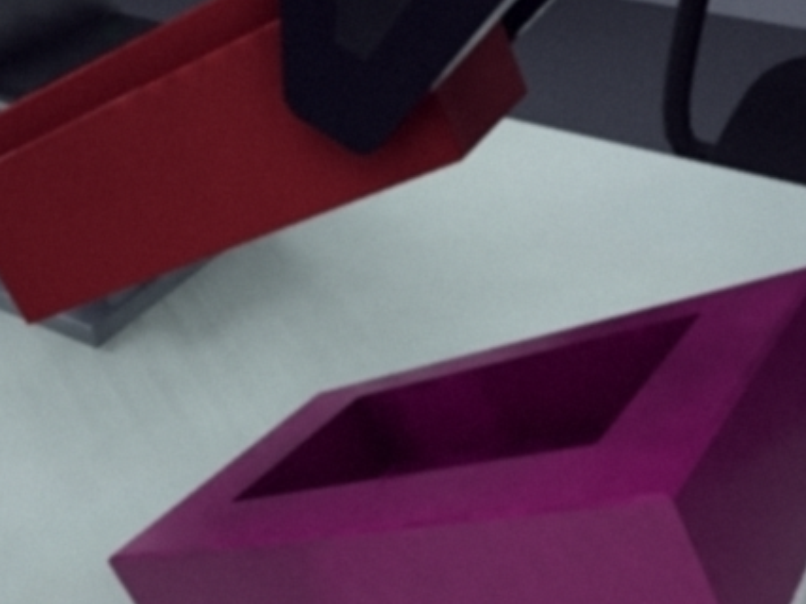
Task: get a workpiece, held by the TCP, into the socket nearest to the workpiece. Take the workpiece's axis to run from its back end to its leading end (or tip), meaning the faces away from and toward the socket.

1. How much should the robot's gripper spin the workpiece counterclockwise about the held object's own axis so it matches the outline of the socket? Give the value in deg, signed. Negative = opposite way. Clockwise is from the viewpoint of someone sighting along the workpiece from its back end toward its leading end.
-15
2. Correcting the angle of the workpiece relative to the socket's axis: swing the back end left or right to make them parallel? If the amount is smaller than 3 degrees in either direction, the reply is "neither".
neither
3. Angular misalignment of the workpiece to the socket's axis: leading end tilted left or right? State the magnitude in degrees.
1 degree left
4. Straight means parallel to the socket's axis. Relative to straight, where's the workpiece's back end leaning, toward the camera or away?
It's leaning toward the camera.
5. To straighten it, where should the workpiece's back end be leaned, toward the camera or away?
It should be leaned away from the camera.
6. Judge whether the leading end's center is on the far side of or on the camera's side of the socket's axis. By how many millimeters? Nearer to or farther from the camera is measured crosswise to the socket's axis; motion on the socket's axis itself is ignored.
3.0 mm to the camera's side
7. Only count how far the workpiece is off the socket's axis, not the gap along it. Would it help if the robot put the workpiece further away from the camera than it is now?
Yes
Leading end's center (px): [275, 210]
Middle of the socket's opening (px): [448, 414]
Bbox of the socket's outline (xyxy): [228, 311, 703, 502]
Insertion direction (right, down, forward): [0.43, 0.86, 0.28]
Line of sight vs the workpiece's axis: 83 degrees
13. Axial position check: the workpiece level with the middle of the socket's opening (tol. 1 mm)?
No
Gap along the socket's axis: 35.4 mm
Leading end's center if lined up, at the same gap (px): [331, 181]
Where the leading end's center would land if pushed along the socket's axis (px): [398, 446]
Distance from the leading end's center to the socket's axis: 8.7 mm
